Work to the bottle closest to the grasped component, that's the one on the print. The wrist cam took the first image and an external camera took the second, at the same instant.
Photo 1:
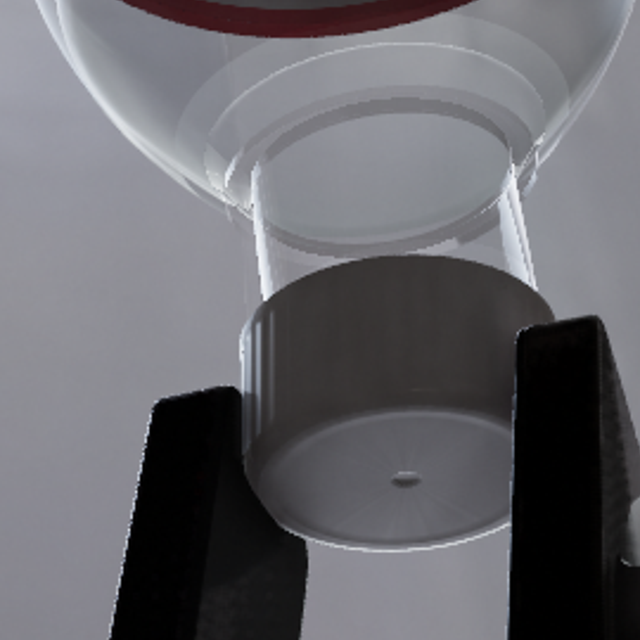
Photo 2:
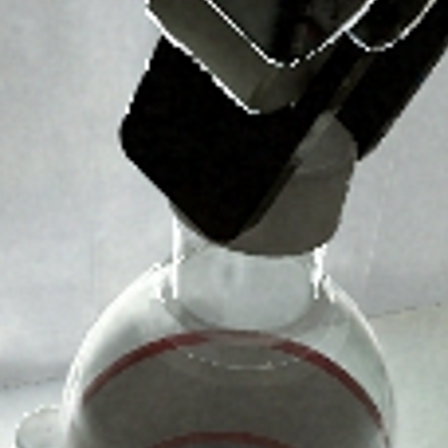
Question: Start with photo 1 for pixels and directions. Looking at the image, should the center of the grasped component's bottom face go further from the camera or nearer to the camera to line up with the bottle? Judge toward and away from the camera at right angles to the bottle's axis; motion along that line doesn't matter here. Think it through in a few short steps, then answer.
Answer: Photo 1: leading end at (399, 345), bottle at (383, 190)
Photo 2: leading end at (254, 200), bottle at (246, 280)
Let g be the gap along the axis, d the offset away from photo 1's camera, and s the offset to the right in photo 1
s ≈ -0.6 mm
In photo 1 it looks 13.5 mm out along the axis: 0.84 g + 0.54 d = 13.5
In photo 2 it looks 0.0 mm across the axis (right is positive): -0.71 d - 0.7 s = 0.0
Solving: g = 15.7 mm, d = 0.6 mm
Final answer: Nearer
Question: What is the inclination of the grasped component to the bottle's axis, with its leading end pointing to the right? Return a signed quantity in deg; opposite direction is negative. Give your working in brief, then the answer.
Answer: Leading end at (399, 345)
10 mm back along its center line: (404, 448)
If it were straight, that would be at (415, 451)
The difference has a component of 9.9 px to the left
At about 12.05 px/mm, that's 9.9 / 12.05 = 0.8 mm
Its rear end leans asin(0.8 / 10) = 5° that way, so its leading end points to the right
Final answer: 5
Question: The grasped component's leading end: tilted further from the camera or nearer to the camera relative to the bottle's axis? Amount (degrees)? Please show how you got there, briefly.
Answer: If it were straight, the grasped component would be seen about 61° from end-on
It's seen about 58° from end-on
Its rear end leans 61 - 58 = 3° nearer to the camera, so its leading end points further from the camera
Final answer: 3° further
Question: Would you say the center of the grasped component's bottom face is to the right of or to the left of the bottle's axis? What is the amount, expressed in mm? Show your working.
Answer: Leading end at (399, 345), bottle at (383, 190)
Gap along the axis ≈ 15.6 mm
Pushed straight on, it lands at (378, 194)
Its miss has a component of 6.5 px to the left
Scale that way ≈ 11.05 px/mm
Offset = 6.5 / 11.05 = 0.6 mm
Final answer: 0.6 mm left
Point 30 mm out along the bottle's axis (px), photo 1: (428, 495)
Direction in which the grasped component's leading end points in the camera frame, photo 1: [-0.10, -0.73, 0.67]
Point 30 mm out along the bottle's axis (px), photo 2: (262, 122)
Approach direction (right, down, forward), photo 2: [-0.16, 0.73, 0.66]
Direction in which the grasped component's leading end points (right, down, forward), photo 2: [-0.26, 0.72, 0.64]
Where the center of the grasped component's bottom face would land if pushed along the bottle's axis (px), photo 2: (246, 276)
